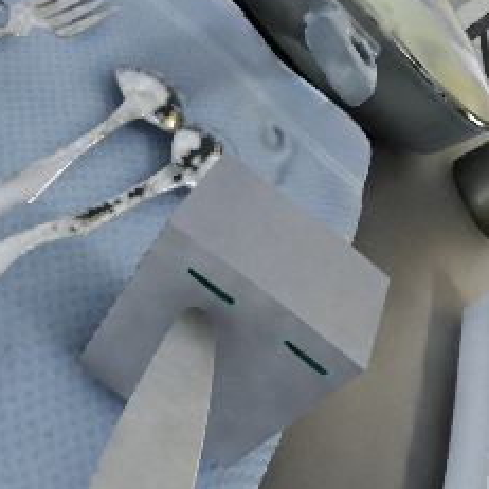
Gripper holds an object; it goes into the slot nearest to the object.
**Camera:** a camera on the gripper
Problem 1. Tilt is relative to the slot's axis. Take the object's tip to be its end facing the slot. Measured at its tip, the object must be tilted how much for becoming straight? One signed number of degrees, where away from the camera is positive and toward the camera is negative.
-8.6°
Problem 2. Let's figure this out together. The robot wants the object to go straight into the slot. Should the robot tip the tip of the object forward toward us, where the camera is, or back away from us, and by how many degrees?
Forward toward us, 8.6 degrees.
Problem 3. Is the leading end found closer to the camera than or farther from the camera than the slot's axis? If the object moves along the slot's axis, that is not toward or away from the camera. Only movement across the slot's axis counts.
Farther
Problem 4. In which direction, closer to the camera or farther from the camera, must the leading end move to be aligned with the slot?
Closer
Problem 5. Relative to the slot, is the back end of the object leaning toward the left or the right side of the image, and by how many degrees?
Toward the right side, 8.3 degrees
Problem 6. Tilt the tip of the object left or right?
Right
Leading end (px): [201, 310]
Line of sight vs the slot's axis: 41.7°
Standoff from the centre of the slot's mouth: 2.6 mm
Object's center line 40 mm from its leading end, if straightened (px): [124, 436]
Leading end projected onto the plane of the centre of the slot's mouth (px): [205, 303]
